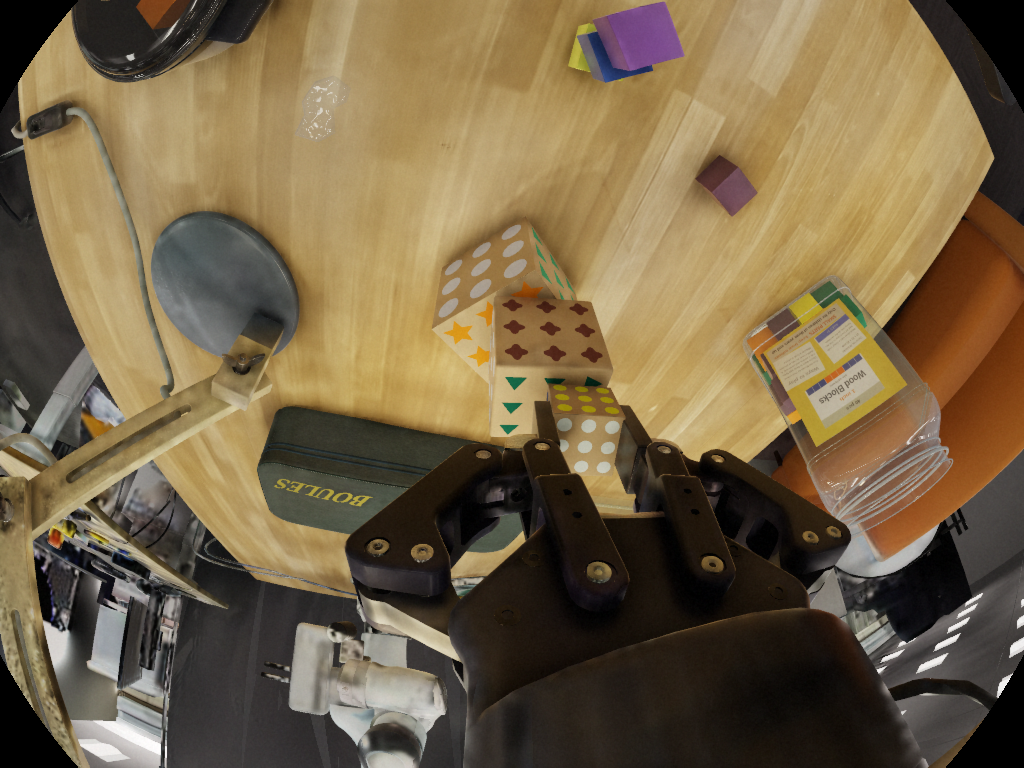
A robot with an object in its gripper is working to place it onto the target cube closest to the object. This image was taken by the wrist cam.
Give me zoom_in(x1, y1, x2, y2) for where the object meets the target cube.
zoom_in(450, 270, 790, 610)
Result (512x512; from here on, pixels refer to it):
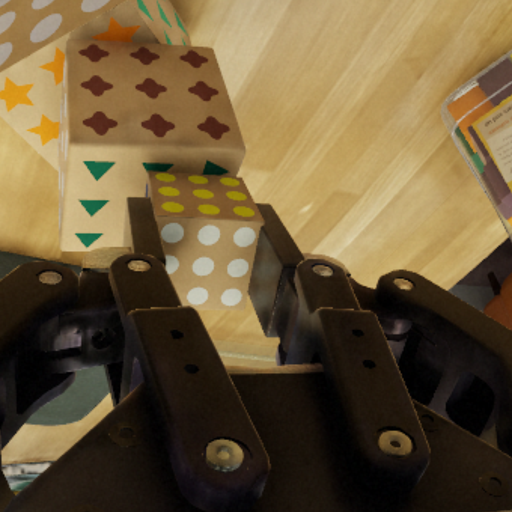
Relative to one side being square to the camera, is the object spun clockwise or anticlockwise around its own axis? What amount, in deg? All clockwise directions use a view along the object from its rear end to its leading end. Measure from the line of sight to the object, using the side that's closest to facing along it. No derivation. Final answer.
Clockwise, 22 degrees
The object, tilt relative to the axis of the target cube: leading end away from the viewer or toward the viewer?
Away
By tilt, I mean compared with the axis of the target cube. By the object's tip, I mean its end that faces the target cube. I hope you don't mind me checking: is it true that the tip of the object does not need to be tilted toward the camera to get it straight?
No
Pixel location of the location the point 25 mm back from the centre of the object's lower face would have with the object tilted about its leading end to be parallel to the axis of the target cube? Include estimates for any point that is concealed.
[201, 284]
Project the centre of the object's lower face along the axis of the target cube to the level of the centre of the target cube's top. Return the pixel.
[185, 197]
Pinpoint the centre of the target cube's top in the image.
[147, 206]
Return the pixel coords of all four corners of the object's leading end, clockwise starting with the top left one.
[147, 169], [242, 176], [226, 258], [137, 254]
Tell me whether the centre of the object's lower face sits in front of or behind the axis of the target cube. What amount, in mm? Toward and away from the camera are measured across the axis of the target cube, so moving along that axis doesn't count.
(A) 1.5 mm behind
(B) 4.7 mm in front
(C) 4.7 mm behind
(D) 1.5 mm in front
D
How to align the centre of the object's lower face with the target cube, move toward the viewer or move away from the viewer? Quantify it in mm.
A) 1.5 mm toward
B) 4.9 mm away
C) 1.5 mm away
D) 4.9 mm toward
C
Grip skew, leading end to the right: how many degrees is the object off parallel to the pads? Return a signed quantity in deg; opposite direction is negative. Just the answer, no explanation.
0
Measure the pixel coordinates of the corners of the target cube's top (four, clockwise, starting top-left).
[69, 145], [248, 151], [206, 254], [59, 253]
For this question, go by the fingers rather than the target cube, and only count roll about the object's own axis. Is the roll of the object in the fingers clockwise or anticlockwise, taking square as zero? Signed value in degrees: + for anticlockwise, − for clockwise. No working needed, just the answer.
-1
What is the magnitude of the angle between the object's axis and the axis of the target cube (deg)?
24 degrees
